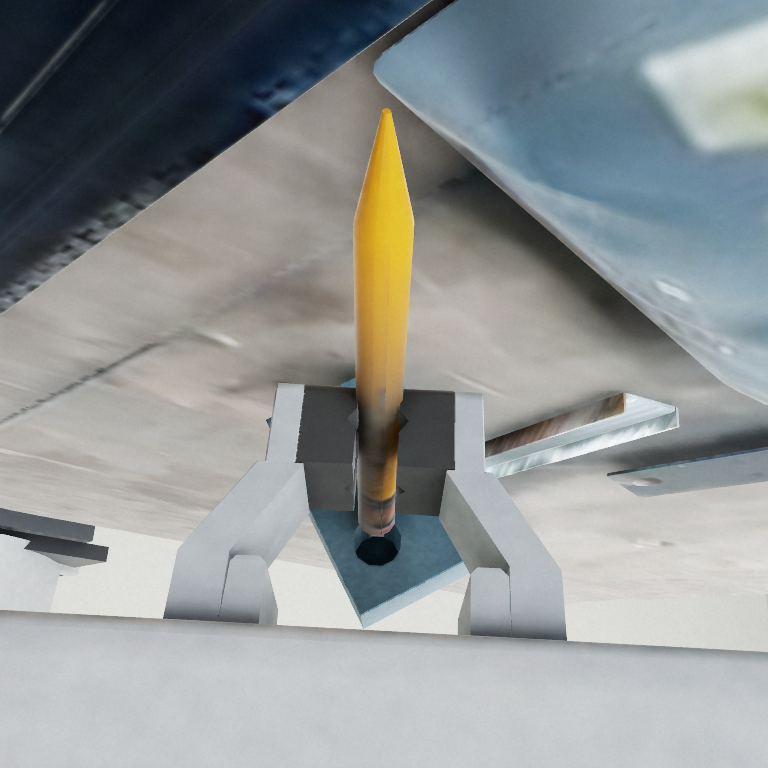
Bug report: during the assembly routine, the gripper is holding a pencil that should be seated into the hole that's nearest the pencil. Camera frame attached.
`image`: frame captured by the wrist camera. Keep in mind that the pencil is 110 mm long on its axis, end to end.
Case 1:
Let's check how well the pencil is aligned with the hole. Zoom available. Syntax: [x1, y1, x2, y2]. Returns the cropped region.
[290, 460, 440, 610]
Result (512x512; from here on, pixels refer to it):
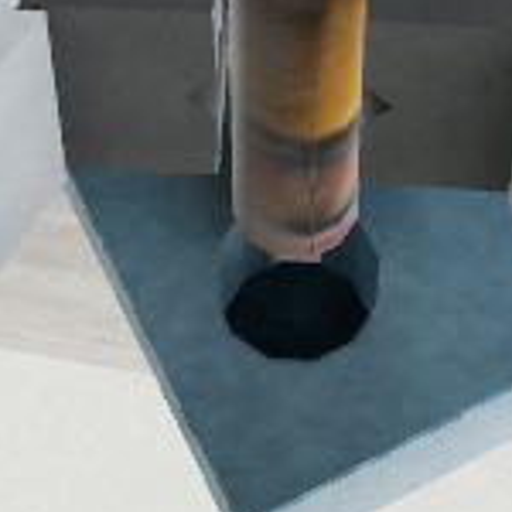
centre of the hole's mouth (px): (295, 276)
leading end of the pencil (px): (295, 213)
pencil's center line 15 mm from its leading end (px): (298, 108)
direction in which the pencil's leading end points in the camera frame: [-0.02, 0.57, 0.82]
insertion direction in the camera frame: [0.00, 0.36, 0.93]
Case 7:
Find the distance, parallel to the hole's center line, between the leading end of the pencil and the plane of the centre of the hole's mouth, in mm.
Hard to tell when looking along the axis: roughly 0 to 13 mm. A side view would help.
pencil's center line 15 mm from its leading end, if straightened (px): (294, 163)
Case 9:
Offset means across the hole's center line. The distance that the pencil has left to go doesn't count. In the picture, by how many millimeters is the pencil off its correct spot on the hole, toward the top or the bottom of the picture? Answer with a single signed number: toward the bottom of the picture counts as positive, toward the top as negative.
-4 mm
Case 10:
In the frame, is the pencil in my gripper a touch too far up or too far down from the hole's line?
up
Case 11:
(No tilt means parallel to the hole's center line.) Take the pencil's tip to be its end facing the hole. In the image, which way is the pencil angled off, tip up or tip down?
Tip down
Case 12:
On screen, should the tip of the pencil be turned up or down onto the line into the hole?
up
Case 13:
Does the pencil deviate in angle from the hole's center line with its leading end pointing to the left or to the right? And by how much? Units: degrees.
1° left
